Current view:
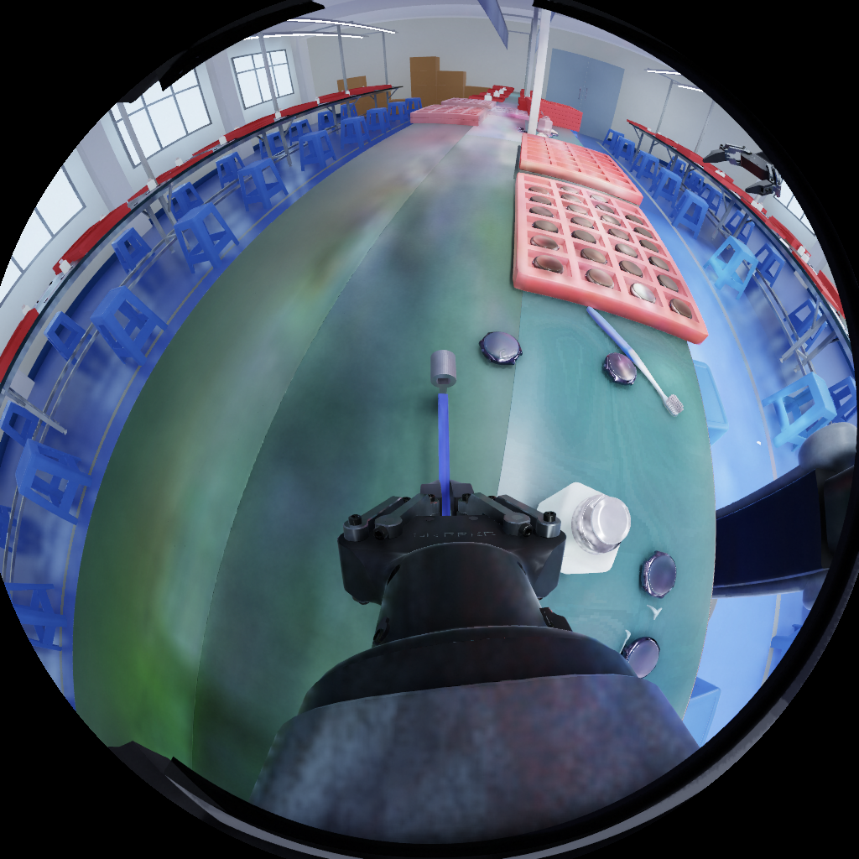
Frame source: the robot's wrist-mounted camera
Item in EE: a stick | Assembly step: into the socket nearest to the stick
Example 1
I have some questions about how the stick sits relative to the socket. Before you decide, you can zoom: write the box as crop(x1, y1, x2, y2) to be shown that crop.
crop(400, 320, 500, 420)
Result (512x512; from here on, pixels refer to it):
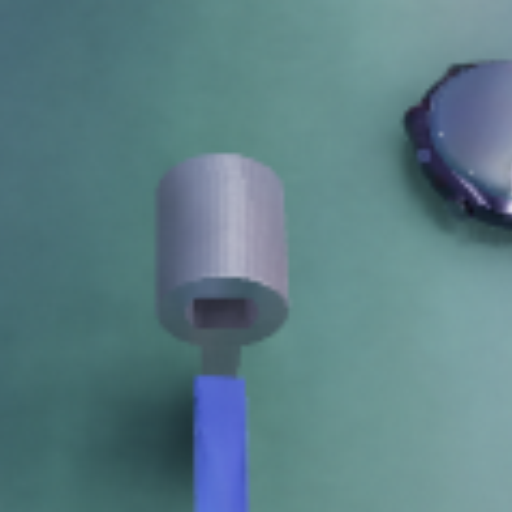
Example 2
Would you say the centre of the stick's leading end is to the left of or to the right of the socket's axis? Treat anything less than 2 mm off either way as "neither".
neither
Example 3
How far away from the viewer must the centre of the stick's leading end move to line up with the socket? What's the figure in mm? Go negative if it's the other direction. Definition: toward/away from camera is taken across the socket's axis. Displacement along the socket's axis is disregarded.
+0.4
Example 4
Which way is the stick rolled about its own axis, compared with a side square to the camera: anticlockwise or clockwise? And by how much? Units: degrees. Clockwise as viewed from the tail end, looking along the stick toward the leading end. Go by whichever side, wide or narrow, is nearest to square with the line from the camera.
Hard to tell from this view: somewhere between 16° clockwise and 21° anticlockwise. I'd look again from closer, or from another side.
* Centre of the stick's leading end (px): (219, 378)
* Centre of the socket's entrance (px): (222, 313)
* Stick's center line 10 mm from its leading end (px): (221, 430)
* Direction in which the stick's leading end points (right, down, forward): [0.00, -0.91, 0.42]
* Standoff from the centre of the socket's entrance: 13.1 mm
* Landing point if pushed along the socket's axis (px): (218, 312)
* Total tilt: 0°
